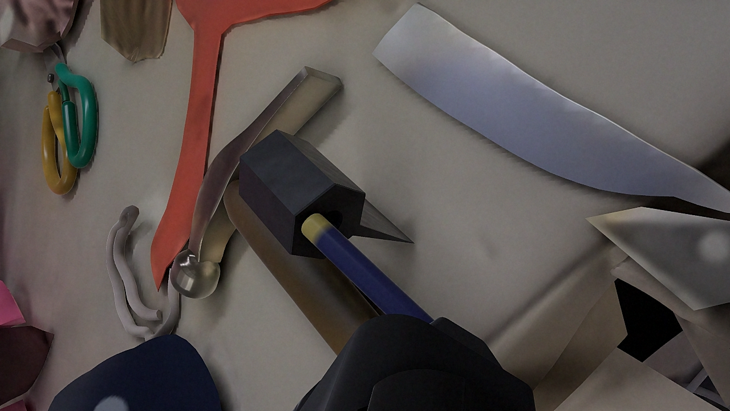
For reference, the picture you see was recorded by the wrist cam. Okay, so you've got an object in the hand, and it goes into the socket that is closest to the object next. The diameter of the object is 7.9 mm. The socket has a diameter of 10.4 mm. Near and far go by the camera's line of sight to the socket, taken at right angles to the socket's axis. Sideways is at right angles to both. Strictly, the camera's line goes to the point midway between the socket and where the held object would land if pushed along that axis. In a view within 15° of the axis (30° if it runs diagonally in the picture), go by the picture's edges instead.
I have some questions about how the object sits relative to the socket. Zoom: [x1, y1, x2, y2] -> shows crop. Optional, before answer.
[250, 160, 420, 330]
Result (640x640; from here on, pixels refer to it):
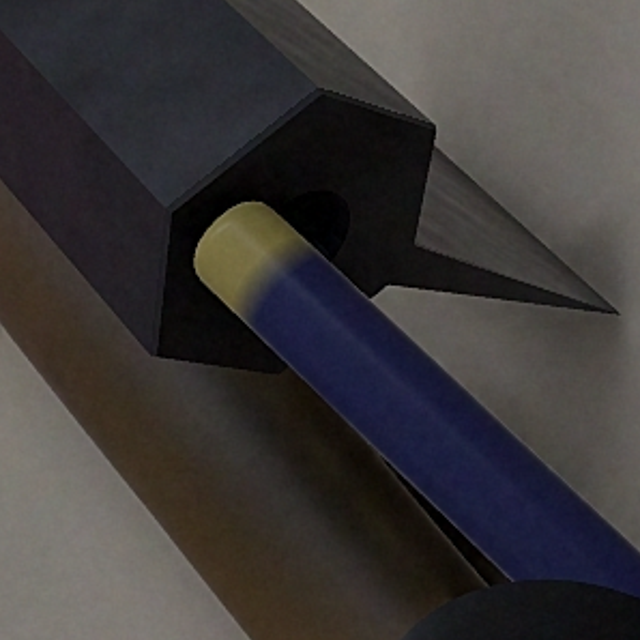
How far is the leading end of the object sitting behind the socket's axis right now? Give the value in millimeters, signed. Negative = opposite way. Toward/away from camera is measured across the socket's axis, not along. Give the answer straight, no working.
-9.7
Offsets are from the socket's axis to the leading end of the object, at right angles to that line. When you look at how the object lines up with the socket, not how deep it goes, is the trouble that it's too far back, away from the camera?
No
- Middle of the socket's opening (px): [299, 241]
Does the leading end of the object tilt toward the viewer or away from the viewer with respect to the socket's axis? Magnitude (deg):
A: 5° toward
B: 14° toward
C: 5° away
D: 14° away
B
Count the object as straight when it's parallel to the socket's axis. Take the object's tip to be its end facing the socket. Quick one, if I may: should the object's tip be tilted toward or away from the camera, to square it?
Away
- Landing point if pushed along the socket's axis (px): [214, 221]
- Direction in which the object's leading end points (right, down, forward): [-0.70, -0.62, 0.37]
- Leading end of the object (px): [225, 233]
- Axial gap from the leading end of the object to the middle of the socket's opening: 1.7 mm
